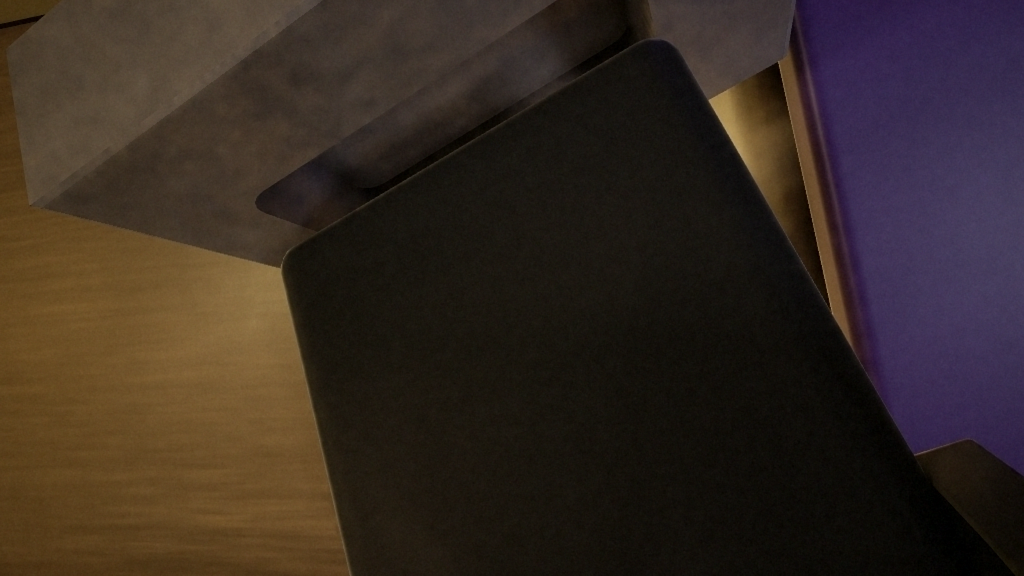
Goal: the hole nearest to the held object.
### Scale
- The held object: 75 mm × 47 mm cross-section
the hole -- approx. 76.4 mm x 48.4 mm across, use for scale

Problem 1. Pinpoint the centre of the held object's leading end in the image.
(500, 194)
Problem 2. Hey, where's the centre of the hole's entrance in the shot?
(479, 147)
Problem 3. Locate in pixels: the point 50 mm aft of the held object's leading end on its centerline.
(599, 446)
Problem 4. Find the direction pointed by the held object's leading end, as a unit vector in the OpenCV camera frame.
[-0.33, -0.88, 0.33]
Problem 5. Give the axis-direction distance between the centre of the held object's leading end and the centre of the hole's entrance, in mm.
11 mm
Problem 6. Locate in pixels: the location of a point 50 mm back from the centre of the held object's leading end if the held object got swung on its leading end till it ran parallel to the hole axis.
(607, 443)
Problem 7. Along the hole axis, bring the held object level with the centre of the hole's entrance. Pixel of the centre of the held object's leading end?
(480, 147)
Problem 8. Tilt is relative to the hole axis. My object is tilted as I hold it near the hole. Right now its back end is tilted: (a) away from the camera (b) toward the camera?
b
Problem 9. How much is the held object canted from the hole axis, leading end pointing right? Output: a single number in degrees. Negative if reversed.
2
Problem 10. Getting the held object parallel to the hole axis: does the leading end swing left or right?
Left
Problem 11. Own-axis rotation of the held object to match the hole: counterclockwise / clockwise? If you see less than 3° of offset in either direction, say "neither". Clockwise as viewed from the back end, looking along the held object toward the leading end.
neither
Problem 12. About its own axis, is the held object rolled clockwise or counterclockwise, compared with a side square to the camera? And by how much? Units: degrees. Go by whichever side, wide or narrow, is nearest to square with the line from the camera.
Counterclockwise, 14°
